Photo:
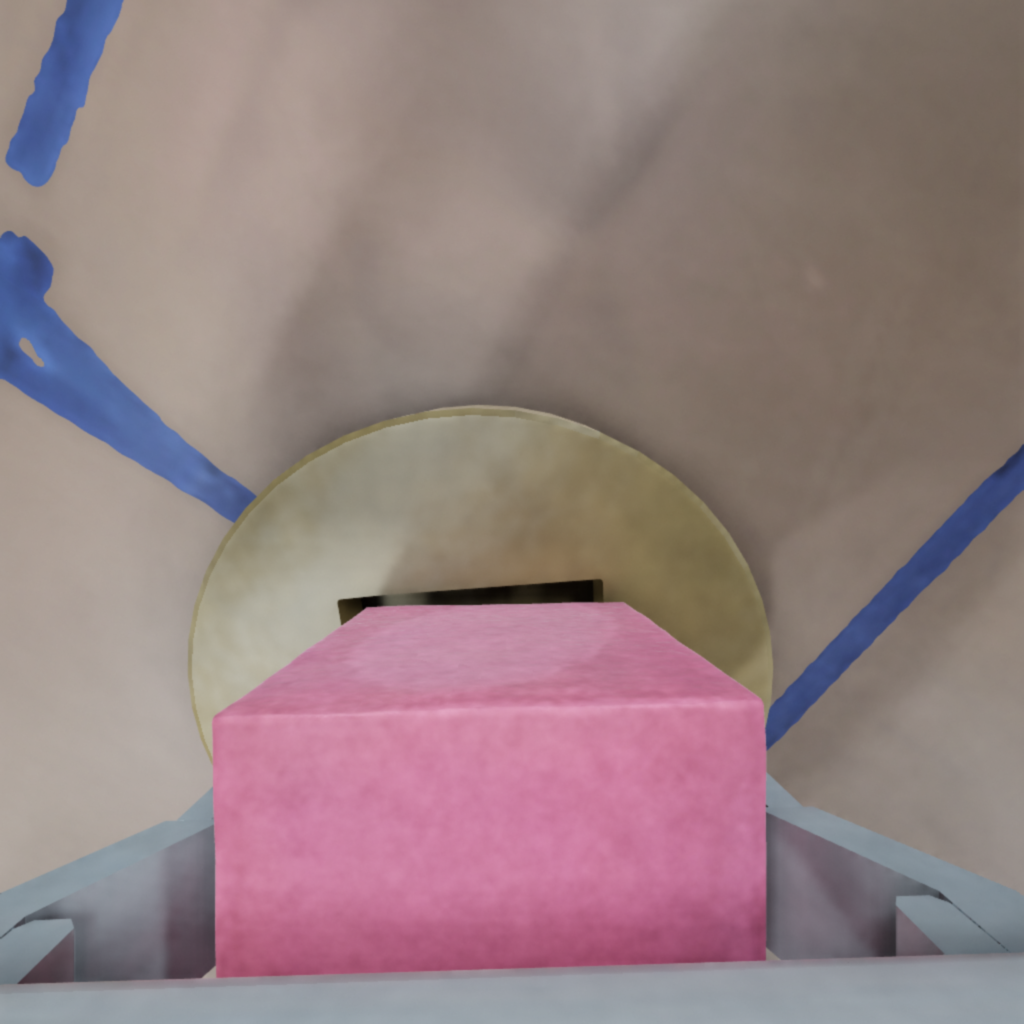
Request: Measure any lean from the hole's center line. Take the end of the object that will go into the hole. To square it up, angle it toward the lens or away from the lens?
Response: Toward the lens
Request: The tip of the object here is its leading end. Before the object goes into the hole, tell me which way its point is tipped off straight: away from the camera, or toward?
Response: Away
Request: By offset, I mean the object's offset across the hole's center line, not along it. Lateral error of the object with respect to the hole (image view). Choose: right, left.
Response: Right
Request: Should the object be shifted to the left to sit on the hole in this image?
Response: Yes
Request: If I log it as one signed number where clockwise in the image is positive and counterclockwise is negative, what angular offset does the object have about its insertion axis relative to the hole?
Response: 4°
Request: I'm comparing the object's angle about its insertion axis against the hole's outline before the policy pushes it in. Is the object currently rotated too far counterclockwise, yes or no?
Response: No.
